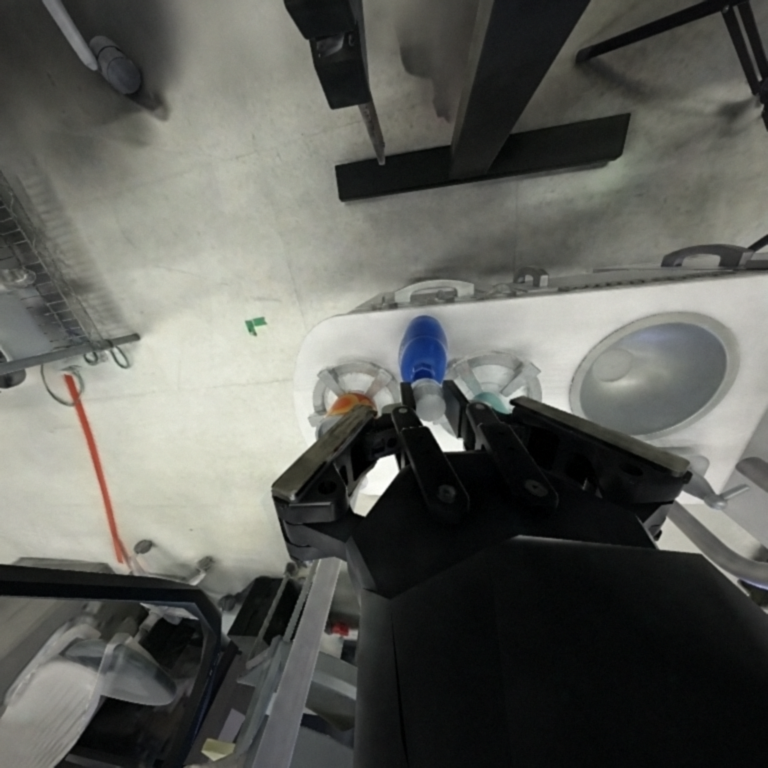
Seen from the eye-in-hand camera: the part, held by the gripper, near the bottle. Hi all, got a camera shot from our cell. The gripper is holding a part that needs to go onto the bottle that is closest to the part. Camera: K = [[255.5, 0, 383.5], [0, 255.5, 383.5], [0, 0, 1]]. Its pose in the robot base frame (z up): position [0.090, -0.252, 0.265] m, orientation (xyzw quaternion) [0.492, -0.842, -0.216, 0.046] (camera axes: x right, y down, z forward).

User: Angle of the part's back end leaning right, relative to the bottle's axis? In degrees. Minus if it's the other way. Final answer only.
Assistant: 9

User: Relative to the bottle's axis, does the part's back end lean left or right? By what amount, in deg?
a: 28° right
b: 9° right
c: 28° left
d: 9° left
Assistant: b

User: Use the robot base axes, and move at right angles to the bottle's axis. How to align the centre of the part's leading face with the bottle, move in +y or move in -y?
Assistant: +y

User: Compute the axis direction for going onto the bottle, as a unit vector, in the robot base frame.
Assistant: [0.00, 0.00, -1.00]

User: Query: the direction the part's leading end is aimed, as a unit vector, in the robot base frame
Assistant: [-0.01, 0.17, -0.99]

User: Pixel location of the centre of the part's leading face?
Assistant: (424, 394)

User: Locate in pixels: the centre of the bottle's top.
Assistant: (423, 378)

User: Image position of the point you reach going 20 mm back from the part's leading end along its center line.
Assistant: (429, 406)

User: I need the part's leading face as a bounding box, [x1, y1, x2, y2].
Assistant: [407, 377, 442, 410]

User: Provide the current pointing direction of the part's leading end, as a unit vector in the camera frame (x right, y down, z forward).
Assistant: [-0.01, -0.32, 0.95]

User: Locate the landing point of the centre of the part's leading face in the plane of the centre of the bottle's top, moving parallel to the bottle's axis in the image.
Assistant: (424, 375)

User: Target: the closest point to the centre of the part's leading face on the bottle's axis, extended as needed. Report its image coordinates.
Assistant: (423, 398)
